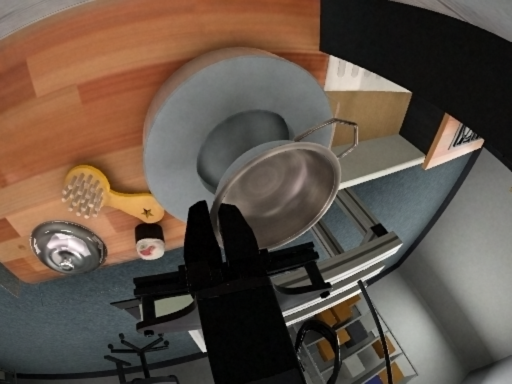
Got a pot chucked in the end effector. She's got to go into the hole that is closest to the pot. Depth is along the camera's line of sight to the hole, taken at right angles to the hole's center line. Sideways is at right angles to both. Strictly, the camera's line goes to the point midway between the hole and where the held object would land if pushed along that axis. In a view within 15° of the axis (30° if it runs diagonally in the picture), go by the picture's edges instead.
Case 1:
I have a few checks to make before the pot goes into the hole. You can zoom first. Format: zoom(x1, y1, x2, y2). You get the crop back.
zoom(150, 50, 330, 230)
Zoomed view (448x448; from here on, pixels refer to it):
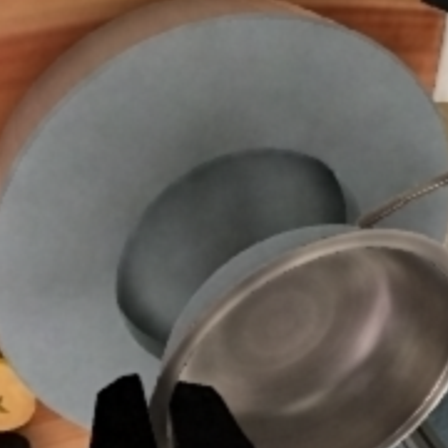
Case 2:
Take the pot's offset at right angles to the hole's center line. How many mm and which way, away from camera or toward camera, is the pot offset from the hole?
11.4 mm away from the camera.
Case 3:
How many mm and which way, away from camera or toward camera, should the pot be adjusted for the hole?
11.4 mm toward the camera.
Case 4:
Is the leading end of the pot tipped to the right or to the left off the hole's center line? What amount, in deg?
left, 1 degree
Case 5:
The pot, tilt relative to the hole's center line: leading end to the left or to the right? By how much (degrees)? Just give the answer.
left, 1 degree
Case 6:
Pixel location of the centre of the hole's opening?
(246, 271)
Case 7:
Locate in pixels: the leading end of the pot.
(280, 323)
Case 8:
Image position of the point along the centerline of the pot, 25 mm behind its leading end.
(319, 380)
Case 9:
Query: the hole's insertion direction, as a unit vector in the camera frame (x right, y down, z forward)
[-0.38, -0.65, 0.66]
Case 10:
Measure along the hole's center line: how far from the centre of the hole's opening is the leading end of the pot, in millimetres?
13.9 mm
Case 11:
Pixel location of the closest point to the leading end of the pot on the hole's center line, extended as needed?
(265, 298)
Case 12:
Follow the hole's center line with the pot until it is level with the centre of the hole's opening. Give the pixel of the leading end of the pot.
(261, 295)
